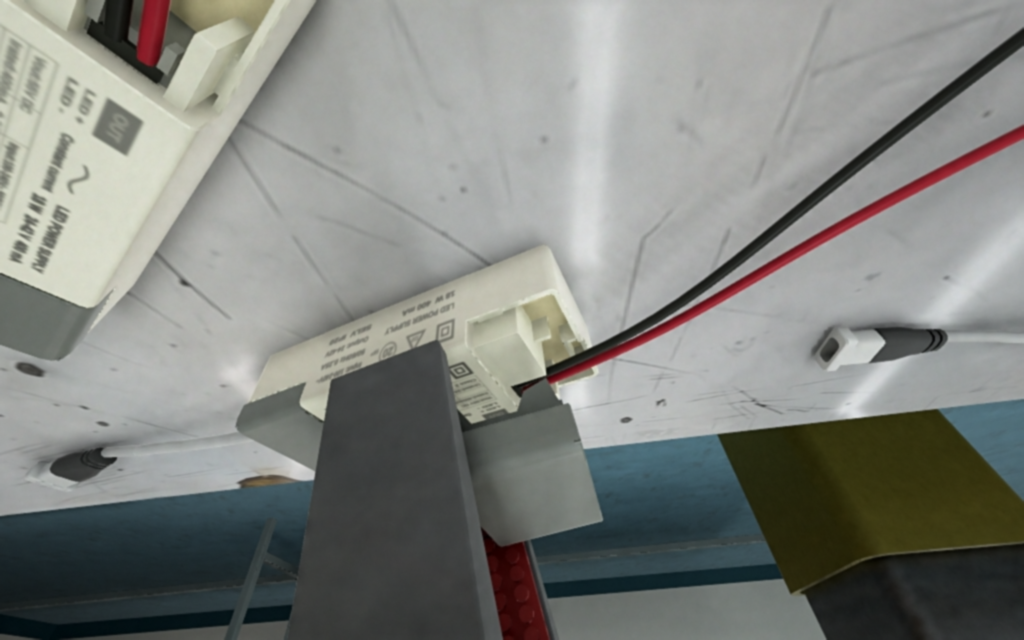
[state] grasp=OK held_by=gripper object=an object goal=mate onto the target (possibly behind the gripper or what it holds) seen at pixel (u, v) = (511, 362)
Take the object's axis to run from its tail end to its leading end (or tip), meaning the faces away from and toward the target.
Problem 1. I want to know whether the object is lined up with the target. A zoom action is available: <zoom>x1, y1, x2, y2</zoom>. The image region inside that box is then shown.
<zoom>330, 270, 630, 570</zoom>
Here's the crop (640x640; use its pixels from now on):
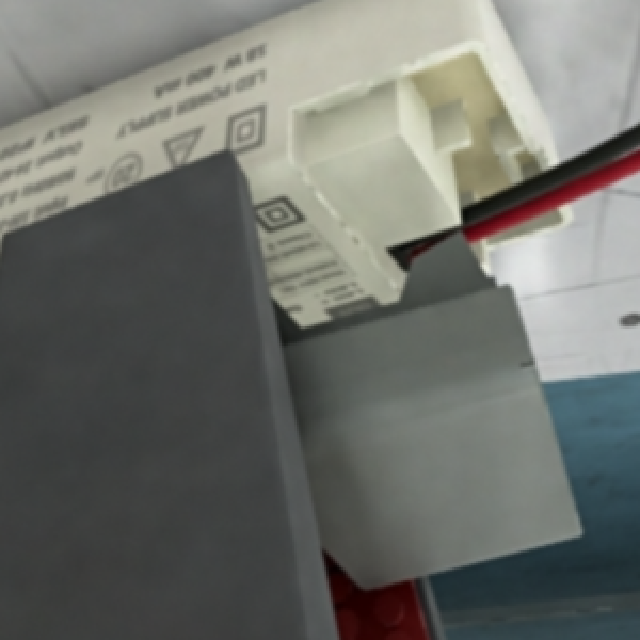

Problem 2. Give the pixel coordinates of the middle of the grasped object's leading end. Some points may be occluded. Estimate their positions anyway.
(395, 348)

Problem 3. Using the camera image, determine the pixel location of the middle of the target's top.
(387, 196)

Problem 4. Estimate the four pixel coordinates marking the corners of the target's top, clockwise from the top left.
(302, 167), (400, 131), (464, 224), (375, 252)

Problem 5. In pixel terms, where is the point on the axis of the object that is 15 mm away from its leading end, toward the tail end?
(420, 486)

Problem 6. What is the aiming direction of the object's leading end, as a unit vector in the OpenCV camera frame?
[-0.15, -0.68, 0.72]

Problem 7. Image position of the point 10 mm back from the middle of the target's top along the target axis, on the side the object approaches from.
(392, 264)

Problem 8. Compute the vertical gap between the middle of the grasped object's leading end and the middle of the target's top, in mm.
20 mm

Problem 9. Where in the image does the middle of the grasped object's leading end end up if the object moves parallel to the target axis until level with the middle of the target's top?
(385, 199)

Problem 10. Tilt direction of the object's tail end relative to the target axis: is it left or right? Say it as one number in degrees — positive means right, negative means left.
5

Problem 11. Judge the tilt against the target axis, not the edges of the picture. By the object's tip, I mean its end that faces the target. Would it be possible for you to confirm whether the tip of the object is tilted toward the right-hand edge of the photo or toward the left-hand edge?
It is tilted toward the left-hand edge.

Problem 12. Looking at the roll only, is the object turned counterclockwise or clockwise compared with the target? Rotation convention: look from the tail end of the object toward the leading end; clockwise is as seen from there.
clockwise

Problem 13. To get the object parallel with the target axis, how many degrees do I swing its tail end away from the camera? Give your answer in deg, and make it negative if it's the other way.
2

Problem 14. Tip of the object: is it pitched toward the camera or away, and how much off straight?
Away, 2°

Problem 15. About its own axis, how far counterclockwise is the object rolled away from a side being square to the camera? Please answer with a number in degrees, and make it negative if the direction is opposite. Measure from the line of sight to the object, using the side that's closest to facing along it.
9

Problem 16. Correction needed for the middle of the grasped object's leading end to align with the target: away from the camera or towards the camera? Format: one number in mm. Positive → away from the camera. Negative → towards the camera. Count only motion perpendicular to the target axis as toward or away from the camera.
-1

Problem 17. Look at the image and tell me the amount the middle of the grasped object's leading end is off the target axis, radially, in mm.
1 mm
